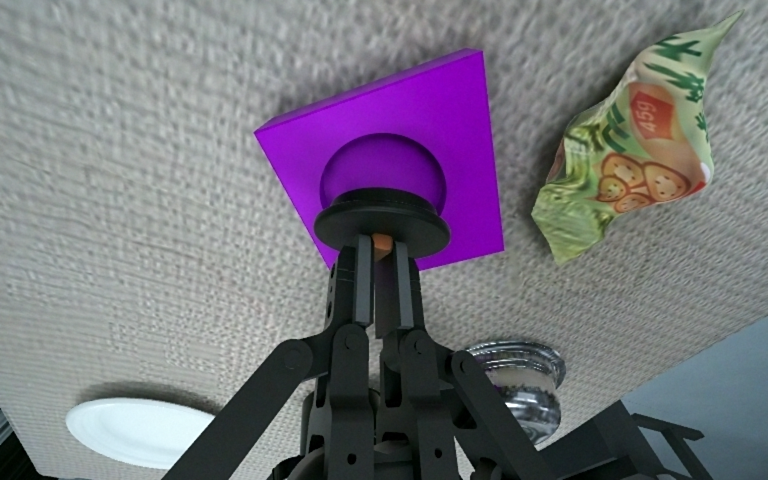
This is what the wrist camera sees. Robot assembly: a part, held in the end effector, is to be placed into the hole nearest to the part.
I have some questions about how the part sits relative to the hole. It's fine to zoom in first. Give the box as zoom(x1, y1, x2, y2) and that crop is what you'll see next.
zoom(240, 100, 490, 350)
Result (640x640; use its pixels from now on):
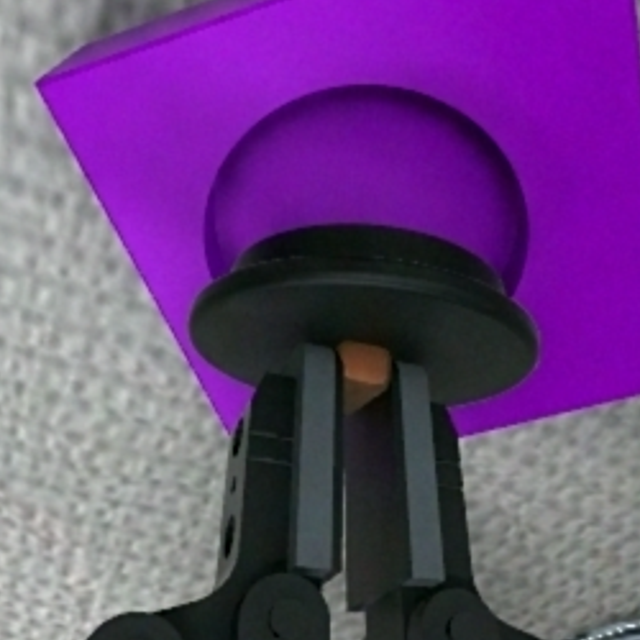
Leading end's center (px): (367, 293)
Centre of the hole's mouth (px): (366, 250)
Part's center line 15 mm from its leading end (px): (361, 373)
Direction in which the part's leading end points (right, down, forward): [0.07, -0.93, 0.36]
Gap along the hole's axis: 1.55 cm
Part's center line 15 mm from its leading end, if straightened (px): (367, 340)
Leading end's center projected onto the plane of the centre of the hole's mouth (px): (367, 253)
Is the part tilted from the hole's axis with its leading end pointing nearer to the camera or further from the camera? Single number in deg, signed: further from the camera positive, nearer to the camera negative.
-34
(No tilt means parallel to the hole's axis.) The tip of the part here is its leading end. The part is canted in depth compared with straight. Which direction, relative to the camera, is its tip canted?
Toward the camera
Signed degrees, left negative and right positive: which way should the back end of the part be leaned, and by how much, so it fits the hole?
+4°
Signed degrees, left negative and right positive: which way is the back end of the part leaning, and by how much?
-4°
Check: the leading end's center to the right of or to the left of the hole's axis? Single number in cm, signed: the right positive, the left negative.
0.02
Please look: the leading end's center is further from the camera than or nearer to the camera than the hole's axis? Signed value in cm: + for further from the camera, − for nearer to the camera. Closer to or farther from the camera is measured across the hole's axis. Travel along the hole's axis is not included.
0.08
